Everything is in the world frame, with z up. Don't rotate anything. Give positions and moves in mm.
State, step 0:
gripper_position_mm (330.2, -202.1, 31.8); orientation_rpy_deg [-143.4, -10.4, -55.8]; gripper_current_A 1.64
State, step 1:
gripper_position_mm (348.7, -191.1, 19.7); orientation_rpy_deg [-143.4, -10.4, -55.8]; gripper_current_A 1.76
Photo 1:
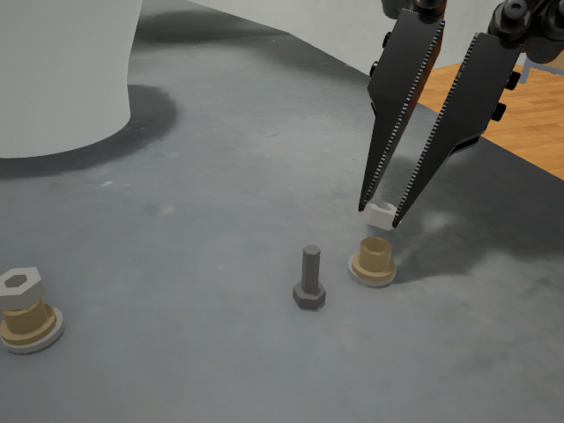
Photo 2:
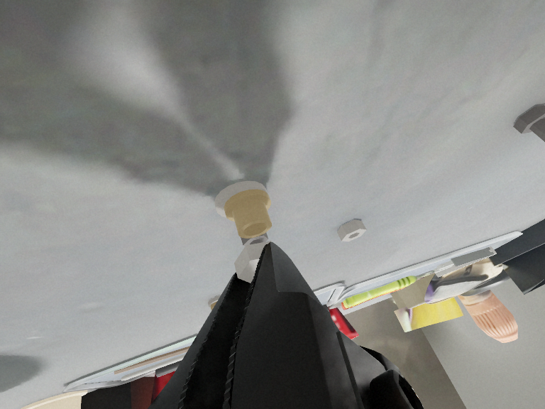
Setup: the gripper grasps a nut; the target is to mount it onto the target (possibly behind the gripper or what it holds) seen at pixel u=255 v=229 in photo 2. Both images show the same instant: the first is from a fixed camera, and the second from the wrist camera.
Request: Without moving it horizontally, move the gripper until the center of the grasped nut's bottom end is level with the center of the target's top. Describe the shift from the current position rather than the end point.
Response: (0.0, 0.0, -8.5)
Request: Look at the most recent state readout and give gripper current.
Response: 1.76 A
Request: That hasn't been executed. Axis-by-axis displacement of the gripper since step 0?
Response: (18.5, 11.0, -12.1)
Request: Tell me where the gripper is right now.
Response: (348.7, -191.1, 19.7)
